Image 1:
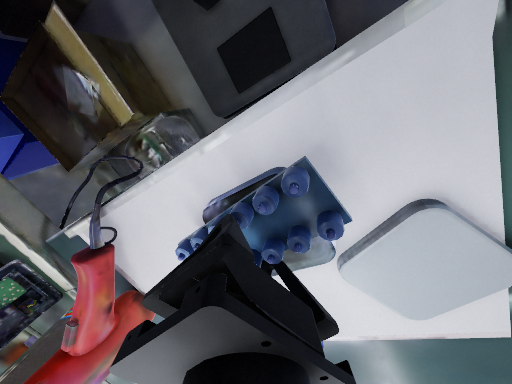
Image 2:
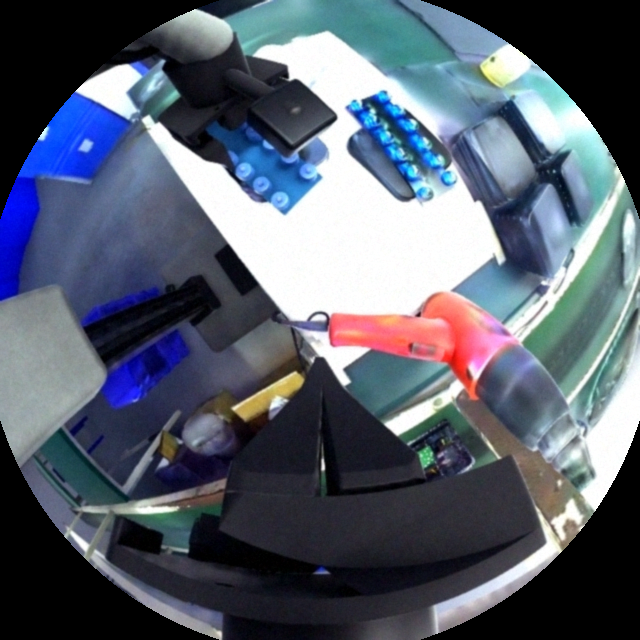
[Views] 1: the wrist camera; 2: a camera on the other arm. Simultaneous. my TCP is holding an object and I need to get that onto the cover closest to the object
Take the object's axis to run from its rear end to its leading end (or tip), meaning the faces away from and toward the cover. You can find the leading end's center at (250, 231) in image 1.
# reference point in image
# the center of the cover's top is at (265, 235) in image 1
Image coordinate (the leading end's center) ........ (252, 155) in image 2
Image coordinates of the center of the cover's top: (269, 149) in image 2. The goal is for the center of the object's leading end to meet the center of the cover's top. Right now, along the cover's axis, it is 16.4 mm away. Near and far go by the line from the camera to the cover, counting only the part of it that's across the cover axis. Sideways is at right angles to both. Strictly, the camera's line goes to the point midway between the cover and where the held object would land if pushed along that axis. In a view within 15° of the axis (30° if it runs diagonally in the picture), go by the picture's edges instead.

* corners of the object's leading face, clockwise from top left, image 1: (180, 241), (305, 155), (351, 216), (217, 276)
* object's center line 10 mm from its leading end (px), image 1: (247, 237)
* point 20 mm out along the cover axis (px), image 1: (262, 249)
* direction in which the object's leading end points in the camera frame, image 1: [0.26, -0.46, 0.85]
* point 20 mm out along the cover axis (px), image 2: (265, 142)
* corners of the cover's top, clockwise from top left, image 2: (209, 151), (279, 100), (335, 154), (259, 209)
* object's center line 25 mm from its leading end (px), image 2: (247, 147)
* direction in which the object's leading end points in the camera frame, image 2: [-0.03, -0.32, 0.95]
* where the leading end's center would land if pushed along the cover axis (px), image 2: (256, 160)
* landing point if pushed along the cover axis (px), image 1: (254, 221)

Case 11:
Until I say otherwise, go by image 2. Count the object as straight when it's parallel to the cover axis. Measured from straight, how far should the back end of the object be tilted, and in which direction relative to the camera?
2.1°, away from the camera

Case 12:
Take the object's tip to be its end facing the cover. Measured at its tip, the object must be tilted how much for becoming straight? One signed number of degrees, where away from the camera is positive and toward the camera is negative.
-2.1°

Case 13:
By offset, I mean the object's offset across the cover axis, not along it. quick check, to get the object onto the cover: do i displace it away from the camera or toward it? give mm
away from the camera, 5 mm

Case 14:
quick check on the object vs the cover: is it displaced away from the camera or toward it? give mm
toward the camera, 5 mm

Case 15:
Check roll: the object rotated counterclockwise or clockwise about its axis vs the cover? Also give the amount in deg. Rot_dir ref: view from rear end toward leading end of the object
counterclockwise, 8.5 degrees

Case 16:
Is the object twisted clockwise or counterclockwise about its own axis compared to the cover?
counterclockwise

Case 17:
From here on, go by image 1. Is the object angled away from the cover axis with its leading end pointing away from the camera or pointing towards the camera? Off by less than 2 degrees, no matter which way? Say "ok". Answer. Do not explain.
ok

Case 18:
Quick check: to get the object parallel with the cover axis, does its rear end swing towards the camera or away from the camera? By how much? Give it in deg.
towards, 0.9 degrees
